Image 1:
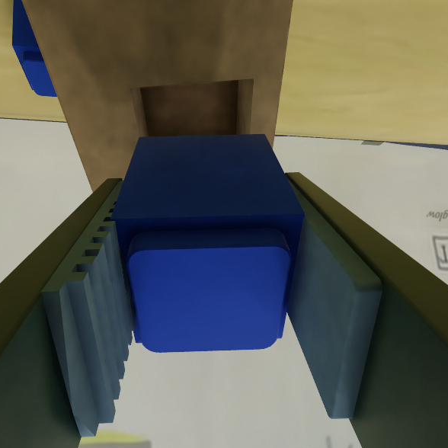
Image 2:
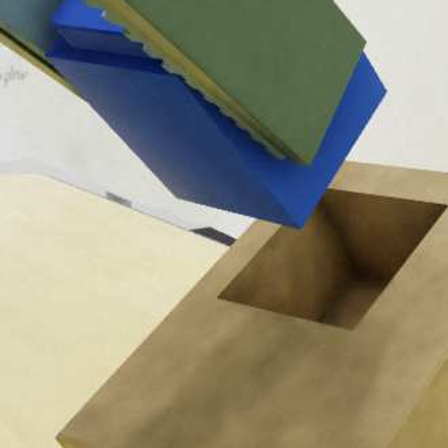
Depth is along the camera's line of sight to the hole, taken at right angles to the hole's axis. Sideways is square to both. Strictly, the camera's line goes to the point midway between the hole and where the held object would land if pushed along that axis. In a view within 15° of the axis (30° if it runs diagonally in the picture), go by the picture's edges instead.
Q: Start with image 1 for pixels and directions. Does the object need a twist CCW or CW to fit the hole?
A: It needs a 2° twist CCW.
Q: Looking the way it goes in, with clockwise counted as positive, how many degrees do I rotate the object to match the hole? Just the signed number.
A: -2
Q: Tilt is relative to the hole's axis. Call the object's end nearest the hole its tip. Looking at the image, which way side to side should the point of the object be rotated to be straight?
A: Left
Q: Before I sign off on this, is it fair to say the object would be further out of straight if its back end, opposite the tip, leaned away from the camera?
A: No
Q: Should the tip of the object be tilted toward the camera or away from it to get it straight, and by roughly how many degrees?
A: Toward the camera, 13°
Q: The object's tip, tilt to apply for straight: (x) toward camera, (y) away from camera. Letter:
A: x
